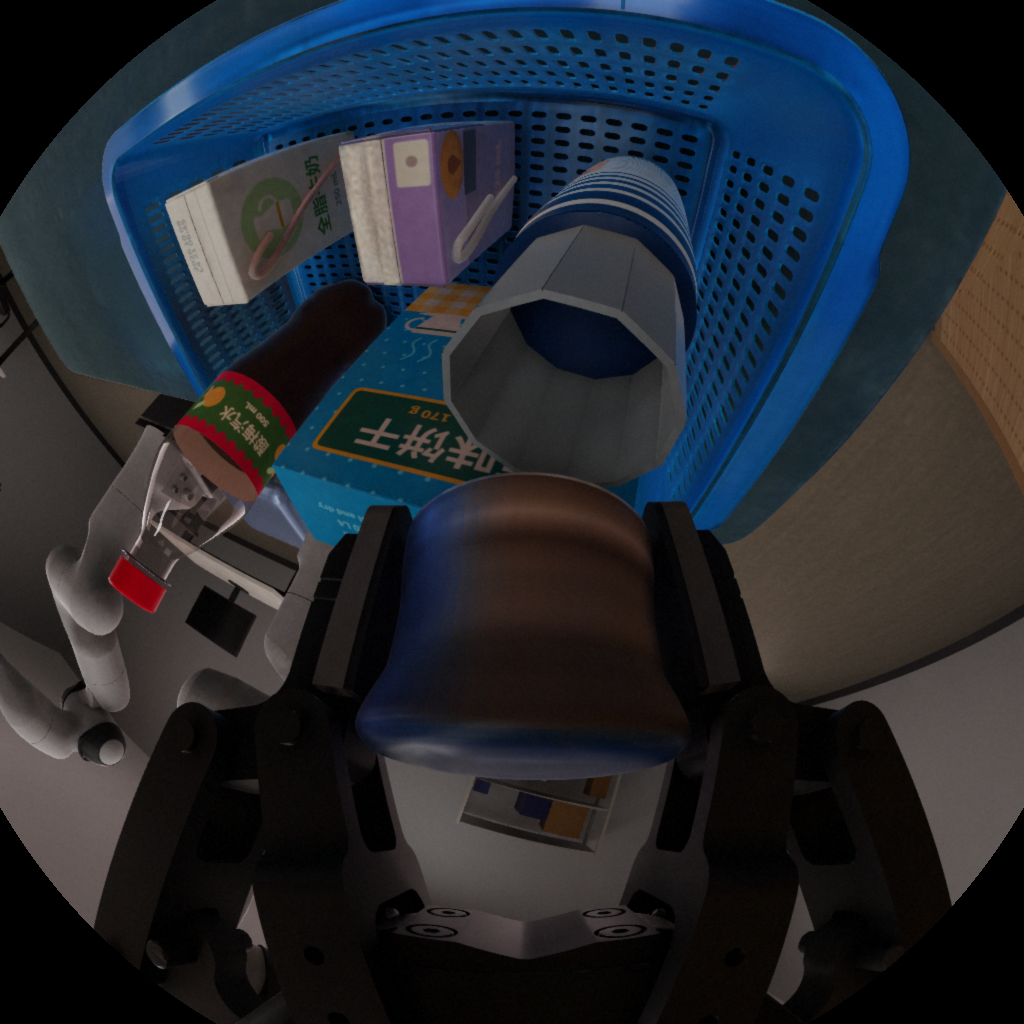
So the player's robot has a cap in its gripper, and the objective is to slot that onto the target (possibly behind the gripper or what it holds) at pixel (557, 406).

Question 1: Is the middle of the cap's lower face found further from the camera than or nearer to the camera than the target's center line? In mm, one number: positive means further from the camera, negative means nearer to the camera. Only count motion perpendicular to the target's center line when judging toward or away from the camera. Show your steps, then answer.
Leading end at [528, 562], target at [557, 406]
Gap along the axis ≈ 14.5 mm
Pushed straight on, it lands at [547, 503]
Its miss has a component of 93.5 px further from the camera
Scale that way ≈ 3.52 px/mm
Offset = 93.5 / 3.52 = 26.6 mm
So: 26.6

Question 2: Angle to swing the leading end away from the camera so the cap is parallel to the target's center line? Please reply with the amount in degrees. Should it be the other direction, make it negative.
-10

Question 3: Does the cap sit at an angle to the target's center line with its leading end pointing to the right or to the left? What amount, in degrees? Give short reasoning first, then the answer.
Leading end at [528, 562]
30 mm back along its center line: [523, 718]
If it were straight, that would be at [477, 714]
The difference has a component of 42.6 px to the right
At about 6.21 px/mm, that's 42.6 / 6.21 = 6.9 mm
Its tail end leans asin(6.9 / 30) = 13° that way, so its leading end points to the left
So: left, 13°

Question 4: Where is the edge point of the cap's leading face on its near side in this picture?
[554, 473]

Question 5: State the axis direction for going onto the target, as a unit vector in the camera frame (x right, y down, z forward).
[0.30, -0.80, 0.53]

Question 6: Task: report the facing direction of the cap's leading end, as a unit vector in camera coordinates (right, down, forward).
[0.05, -0.74, 0.67]

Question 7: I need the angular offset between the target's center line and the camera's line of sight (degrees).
42°
